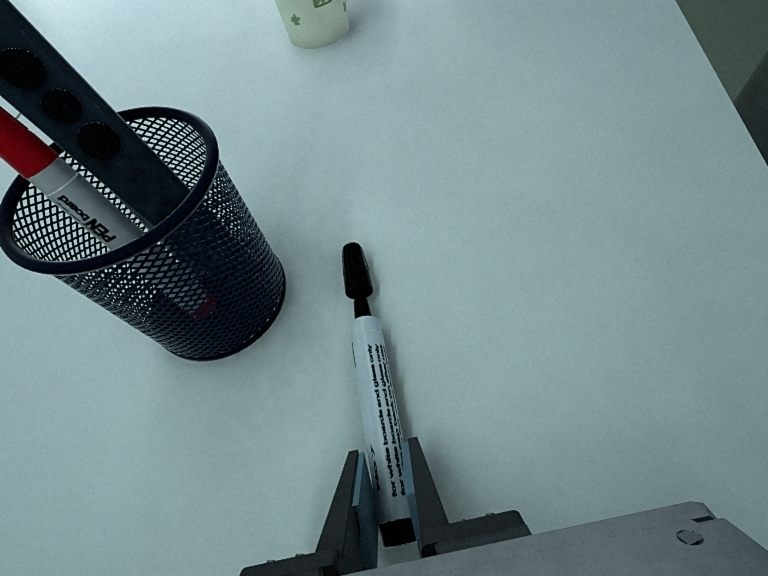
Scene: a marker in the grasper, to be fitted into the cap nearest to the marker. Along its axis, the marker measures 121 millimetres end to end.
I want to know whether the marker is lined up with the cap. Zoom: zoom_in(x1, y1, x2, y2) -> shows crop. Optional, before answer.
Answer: zoom_in(320, 250, 420, 350)
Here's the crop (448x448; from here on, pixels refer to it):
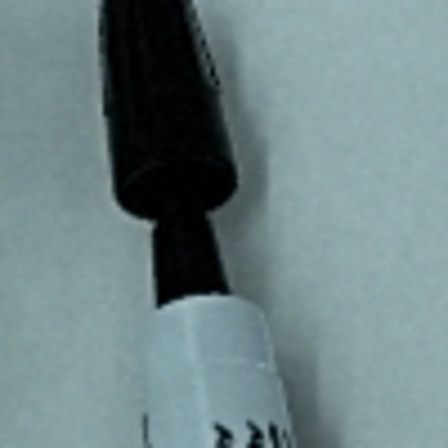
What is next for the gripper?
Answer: It's lined up and straight, so guide it straight in.
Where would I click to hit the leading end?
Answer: (175, 190)
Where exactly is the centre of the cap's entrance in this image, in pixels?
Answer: (178, 190)
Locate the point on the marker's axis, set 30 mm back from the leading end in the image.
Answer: (212, 404)
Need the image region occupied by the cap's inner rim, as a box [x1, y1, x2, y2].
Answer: [124, 160, 231, 219]
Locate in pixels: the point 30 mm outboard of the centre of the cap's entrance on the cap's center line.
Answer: (217, 405)
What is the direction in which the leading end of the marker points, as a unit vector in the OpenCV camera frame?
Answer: [-0.17, -0.82, 0.55]
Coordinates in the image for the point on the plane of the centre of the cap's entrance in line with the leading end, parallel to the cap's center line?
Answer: (174, 183)
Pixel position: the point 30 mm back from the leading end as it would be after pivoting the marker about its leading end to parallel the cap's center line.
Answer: (214, 407)
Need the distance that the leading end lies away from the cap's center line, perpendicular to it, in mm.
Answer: 1.7 mm
